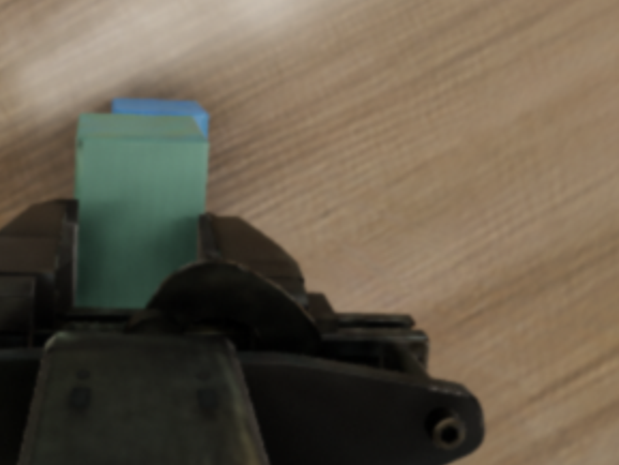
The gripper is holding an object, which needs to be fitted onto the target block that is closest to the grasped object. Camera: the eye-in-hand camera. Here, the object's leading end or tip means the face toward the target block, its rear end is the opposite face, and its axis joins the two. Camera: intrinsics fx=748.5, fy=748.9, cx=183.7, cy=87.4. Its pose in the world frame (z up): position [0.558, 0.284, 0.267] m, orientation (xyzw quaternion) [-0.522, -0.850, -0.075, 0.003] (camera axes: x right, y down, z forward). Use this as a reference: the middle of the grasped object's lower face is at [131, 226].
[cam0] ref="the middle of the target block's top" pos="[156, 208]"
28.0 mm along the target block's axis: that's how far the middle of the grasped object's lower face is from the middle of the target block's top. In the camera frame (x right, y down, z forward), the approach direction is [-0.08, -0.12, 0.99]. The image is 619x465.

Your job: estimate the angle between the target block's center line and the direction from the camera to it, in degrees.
17 deg
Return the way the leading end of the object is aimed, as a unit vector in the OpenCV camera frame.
[-0.09, -0.16, 0.98]
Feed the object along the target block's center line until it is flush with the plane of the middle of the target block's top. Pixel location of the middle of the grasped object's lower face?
[130, 197]
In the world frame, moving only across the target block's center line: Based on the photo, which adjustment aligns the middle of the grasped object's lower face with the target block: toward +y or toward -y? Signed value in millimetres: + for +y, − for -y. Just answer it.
8.7
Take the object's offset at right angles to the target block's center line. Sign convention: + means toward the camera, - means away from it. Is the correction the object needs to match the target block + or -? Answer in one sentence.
The correction is -.
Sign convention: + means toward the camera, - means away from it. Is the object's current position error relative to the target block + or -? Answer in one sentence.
The error is +.
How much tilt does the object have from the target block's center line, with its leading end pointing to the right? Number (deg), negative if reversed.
0
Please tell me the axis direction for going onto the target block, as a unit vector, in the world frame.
[0.00, 0.00, -1.00]
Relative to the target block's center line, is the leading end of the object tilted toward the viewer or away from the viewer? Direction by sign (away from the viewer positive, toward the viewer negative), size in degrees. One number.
-2
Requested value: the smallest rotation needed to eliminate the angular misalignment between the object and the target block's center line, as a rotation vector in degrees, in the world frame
[1, -2, 0]
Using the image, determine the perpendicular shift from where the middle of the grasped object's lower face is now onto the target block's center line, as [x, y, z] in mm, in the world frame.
[-0.3, 8.7, 0.0]
